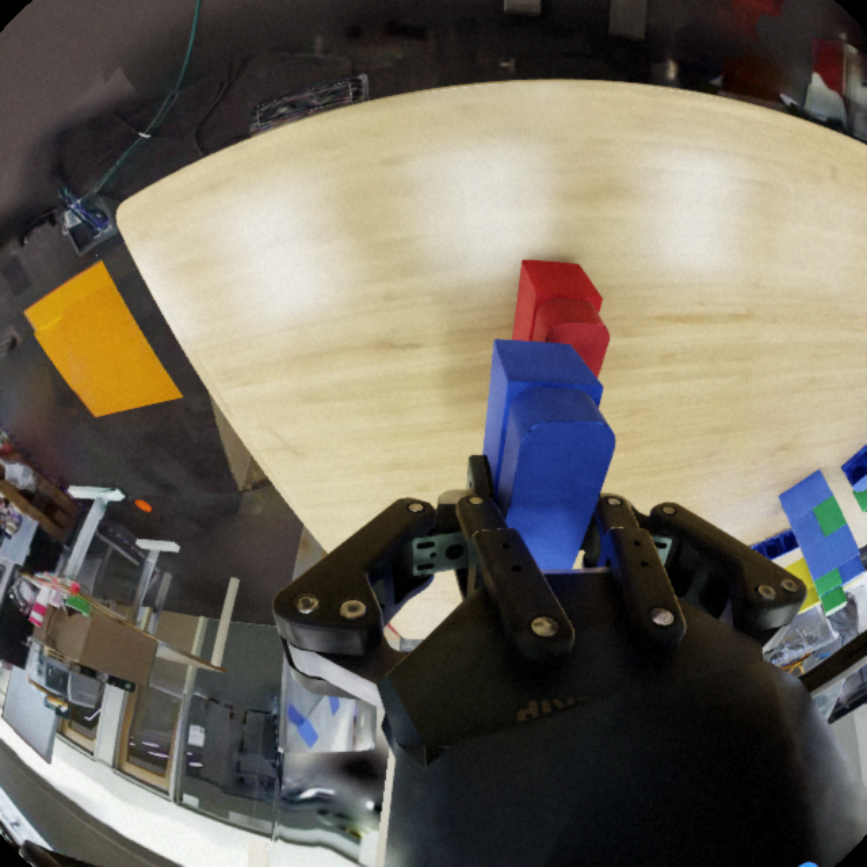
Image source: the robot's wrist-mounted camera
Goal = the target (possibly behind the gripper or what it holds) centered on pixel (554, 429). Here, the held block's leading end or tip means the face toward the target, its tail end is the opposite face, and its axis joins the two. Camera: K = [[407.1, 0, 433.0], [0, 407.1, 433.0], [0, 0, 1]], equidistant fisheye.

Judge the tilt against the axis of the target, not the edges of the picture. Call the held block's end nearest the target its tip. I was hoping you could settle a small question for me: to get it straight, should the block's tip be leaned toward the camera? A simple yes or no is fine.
Yes
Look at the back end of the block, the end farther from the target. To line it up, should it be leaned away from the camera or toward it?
Away
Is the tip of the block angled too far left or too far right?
Too far left
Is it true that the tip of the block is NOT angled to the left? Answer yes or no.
no
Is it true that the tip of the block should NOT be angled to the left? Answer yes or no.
yes
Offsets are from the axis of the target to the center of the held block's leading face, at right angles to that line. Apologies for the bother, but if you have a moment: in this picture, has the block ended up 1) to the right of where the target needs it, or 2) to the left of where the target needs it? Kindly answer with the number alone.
2
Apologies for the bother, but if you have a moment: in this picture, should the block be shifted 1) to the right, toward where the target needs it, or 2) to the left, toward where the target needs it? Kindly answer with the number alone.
1
